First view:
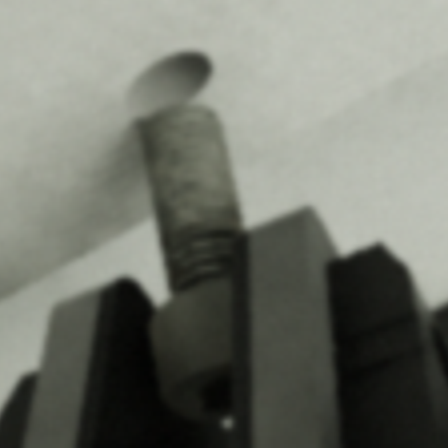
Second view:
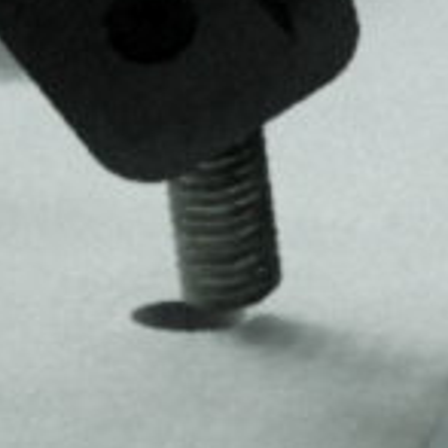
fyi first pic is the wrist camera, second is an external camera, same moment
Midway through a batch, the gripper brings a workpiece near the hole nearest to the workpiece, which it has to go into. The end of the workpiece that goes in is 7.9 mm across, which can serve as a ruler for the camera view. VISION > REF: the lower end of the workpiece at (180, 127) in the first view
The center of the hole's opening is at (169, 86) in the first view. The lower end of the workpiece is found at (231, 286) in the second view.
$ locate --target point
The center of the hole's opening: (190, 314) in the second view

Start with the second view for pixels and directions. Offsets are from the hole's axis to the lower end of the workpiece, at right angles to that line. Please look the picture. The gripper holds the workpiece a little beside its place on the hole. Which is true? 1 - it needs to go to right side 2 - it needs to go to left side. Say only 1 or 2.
2

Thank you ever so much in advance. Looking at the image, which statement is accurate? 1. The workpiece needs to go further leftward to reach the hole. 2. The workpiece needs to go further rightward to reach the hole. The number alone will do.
1

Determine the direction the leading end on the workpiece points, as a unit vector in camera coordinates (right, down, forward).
[0.09, 0.81, 0.57]

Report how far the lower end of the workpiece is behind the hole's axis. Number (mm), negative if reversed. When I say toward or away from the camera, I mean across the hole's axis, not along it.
-1.3

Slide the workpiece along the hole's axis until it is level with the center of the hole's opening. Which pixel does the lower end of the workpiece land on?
(231, 318)

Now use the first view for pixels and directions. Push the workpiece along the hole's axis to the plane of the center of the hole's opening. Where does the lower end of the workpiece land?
(169, 107)

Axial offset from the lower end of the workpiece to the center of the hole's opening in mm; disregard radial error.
2.6 mm

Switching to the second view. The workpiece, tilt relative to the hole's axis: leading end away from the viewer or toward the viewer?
Away

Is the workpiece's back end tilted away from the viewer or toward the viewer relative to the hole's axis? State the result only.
Toward

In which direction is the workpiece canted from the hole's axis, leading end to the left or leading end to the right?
Right

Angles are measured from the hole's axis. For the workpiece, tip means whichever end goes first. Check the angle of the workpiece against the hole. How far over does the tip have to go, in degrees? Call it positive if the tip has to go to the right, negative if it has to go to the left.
-6°

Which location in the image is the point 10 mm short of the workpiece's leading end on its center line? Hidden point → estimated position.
(216, 172)

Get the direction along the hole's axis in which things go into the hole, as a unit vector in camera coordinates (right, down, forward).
[-0.01, 0.94, 0.34]

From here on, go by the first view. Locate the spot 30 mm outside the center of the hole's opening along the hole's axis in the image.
(321, 347)

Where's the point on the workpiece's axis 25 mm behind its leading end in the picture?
(227, 363)
